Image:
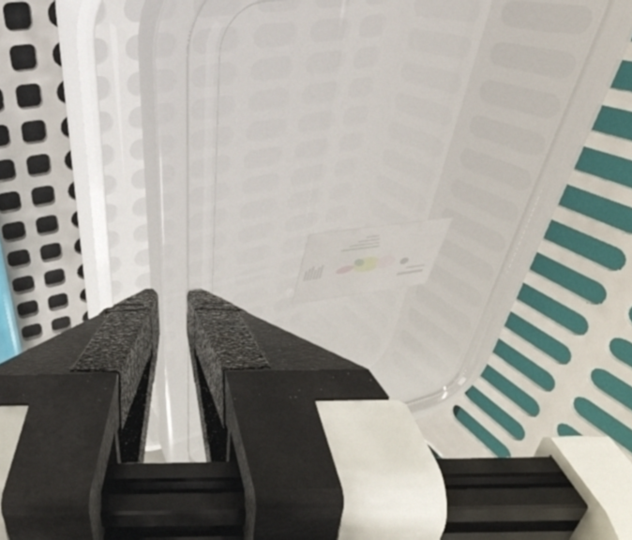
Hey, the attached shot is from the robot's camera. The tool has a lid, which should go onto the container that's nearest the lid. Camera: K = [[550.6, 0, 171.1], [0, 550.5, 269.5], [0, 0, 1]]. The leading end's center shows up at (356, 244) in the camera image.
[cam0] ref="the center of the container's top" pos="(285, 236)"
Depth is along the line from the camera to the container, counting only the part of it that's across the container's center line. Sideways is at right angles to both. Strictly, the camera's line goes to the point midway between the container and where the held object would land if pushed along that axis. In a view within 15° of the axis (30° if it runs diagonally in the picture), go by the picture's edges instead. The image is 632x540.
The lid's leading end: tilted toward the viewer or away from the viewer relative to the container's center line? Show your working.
If it were straight, the lid would be seen about 52° from end-on
It's seen about 49° from end-on
Its rear end leans 52 - 49 = 3° toward the viewer, so its leading end points away from the viewer
So: away

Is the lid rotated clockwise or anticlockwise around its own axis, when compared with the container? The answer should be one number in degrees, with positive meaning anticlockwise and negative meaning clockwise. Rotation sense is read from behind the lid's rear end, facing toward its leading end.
2

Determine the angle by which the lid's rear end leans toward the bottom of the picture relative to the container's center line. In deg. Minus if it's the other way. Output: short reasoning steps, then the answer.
Leading end at (356, 244)
10 mm back along its center line: (373, 259)
If it were straight, that would be at (375, 258)
The difference has a component of 2.2 px toward the bottom of the picture
At about 3.03 px/mm, that's 2.2 / 3.03 = 0.7 mm
Its rear end leans asin(0.7 / 10) = 4° that way, so its leading end points toward the top of the picture
So: 4

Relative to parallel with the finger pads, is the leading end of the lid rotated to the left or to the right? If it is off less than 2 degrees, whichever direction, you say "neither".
left

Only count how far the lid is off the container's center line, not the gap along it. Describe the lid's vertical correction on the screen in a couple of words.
Move it down

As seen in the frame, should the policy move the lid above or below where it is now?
Below

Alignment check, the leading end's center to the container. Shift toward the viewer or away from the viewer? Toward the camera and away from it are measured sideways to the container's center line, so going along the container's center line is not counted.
toward

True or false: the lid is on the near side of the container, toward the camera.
False

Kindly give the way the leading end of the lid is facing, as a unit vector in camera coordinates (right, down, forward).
[-0.32, -0.55, 0.77]

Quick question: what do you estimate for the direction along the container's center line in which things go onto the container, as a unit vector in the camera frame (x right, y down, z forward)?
[-0.40, -0.51, 0.76]

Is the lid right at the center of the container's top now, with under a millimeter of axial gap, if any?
no

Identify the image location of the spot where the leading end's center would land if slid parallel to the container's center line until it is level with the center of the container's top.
(322, 220)
